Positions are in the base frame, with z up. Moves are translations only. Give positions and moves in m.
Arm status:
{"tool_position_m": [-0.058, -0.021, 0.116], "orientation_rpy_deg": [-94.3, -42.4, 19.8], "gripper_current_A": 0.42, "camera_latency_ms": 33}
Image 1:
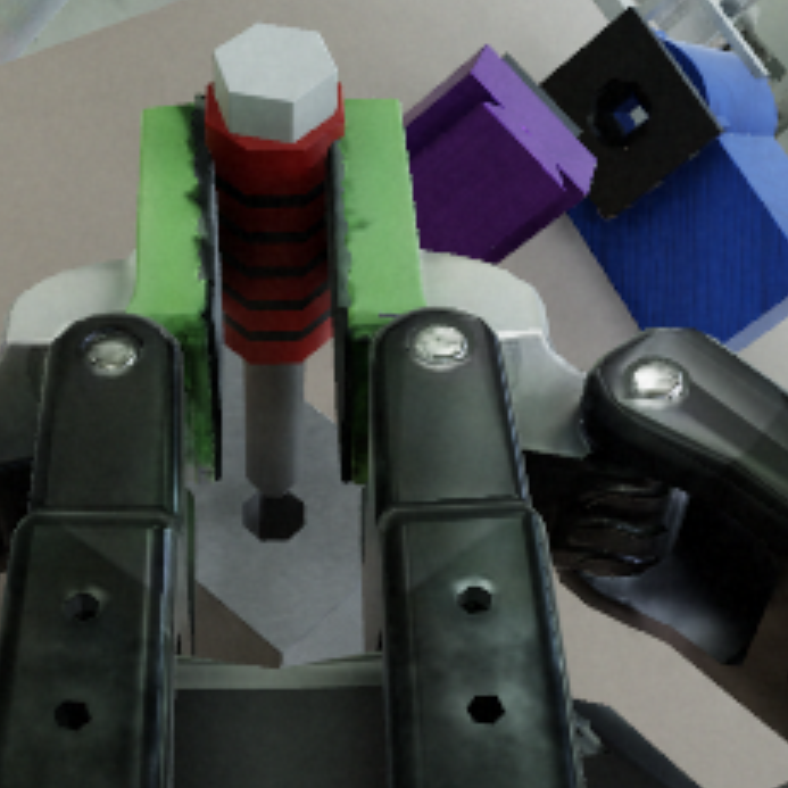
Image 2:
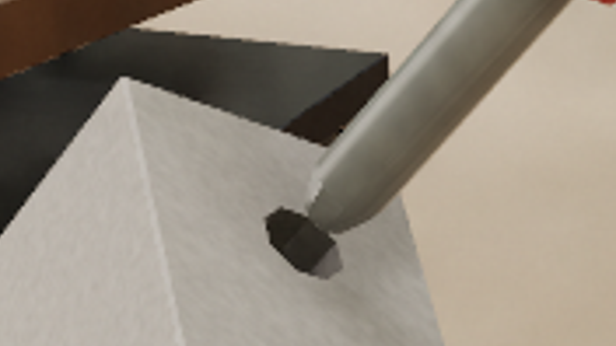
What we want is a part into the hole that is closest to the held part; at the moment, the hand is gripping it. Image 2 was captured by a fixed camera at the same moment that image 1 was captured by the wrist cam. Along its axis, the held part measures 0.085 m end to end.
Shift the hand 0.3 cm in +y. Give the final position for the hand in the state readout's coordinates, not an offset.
[-0.058, -0.018, 0.116]
